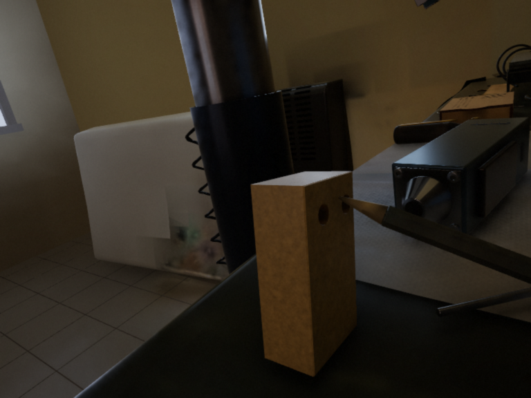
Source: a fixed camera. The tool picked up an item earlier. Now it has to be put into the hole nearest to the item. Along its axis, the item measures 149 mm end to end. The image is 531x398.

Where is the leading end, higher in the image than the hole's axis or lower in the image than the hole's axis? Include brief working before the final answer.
Leading end at (338, 197), hole at (323, 214)
Gap along the axis ≈ 4.6 mm
Pushed straight in, it lands at (326, 196)
Its miss has a component of 18.0 px up in the image
Scale that way ≈ 2.85 px/mm
Offset = 18.0 / 2.85 = 6.3 mm
Answer: higher
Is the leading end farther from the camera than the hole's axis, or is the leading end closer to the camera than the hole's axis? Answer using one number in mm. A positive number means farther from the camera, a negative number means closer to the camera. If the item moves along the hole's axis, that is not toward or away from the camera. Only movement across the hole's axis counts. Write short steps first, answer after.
Leading end at (338, 197), hole at (323, 214)
Gap along the axis ≈ 4.6 mm
Pushed straight in, it lands at (326, 196)
Its miss has a component of 1.9 px farther from the camera
Scale that way ≈ 1.3 px/mm
Offset = 1.9 / 1.3 = 1.5 mm
Answer: 1.5
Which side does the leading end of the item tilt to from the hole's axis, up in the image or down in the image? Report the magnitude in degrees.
up, 18°
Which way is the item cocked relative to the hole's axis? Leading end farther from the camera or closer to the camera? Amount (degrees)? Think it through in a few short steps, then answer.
If it were straight, the item would be seen about 65° from end-on
It's seen about 82° from end-on
Its tail end leans 82 - 65 = 17° farther from the camera, so its leading end points closer to the camera
Answer: closer, 17°
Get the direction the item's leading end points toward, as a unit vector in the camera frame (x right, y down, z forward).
[-0.88, -0.36, 0.32]
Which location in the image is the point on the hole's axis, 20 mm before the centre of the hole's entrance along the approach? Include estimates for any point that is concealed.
(381, 219)
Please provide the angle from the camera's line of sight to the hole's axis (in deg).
63°
